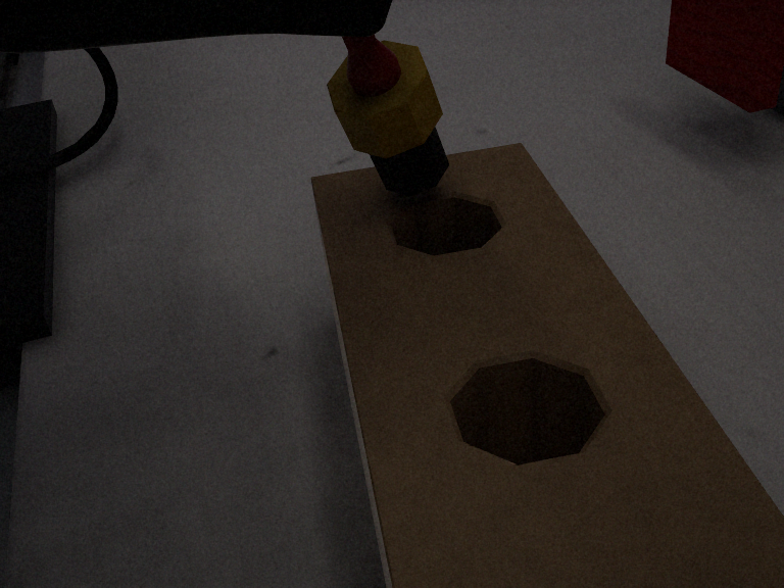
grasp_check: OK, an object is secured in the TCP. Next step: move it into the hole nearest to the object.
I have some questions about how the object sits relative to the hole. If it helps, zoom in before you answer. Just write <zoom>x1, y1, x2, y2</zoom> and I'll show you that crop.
<zoom>230, 0, 600, 370</zoom>
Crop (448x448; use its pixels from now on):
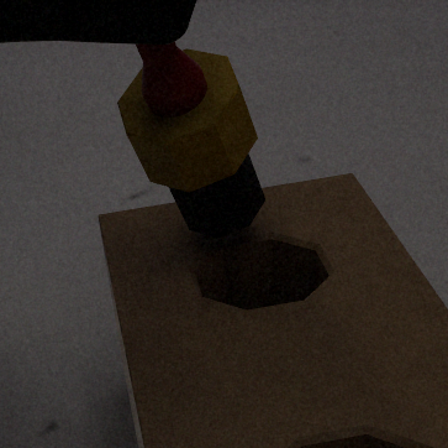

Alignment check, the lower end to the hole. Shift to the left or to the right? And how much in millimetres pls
6 mm right

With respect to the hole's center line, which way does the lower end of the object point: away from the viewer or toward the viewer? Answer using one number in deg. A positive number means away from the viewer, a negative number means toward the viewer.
+21

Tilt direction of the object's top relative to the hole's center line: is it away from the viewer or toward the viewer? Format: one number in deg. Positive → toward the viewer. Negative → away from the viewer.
+21

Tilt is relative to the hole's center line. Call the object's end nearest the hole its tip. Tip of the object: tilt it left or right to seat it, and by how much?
Left by 12°

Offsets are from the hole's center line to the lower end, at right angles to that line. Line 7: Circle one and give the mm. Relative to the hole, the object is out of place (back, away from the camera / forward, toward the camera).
Back, away from the camera, 15 mm

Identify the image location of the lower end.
[223, 204]

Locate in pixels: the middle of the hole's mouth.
[260, 269]

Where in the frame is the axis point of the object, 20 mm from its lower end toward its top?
[193, 133]

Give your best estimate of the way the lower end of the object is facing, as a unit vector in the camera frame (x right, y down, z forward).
[0.29, 0.51, 0.81]

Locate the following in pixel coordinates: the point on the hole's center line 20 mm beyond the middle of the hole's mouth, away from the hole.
[253, 171]

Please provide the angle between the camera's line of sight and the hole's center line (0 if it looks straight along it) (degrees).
59

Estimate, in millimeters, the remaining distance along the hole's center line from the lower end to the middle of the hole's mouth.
6 mm

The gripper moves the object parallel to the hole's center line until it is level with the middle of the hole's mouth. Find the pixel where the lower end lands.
[226, 233]

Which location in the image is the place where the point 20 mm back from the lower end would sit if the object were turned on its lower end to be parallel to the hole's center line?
[215, 107]
